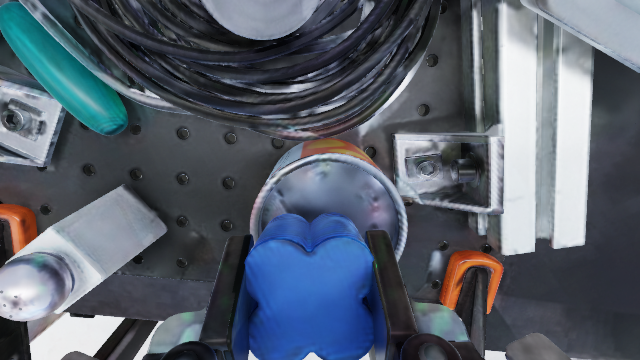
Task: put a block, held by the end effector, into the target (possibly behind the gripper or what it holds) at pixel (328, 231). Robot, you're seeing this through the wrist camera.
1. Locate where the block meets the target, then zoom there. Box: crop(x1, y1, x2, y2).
crop(160, 40, 480, 360)
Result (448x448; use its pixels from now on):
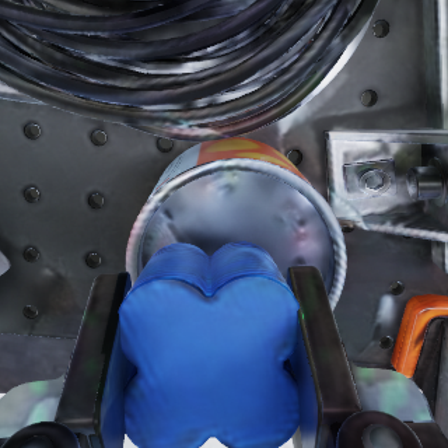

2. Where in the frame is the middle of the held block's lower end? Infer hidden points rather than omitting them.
(211, 306)

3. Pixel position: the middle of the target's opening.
(236, 268)

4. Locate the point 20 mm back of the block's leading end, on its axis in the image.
(211, 332)

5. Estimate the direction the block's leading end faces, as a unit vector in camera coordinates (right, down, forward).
[-0.02, -0.07, 1.00]

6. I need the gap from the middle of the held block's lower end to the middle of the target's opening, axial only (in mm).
7.9

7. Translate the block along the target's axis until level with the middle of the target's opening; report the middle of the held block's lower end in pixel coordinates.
(211, 294)

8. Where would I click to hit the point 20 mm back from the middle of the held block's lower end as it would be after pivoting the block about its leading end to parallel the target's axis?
(211, 346)

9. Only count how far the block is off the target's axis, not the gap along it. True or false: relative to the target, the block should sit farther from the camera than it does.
False

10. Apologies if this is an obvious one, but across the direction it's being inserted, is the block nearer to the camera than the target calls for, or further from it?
further

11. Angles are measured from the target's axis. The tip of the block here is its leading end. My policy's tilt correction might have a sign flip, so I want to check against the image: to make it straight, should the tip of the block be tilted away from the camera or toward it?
The tip should be tilted toward the camera.

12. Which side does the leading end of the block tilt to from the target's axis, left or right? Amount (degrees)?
1° left
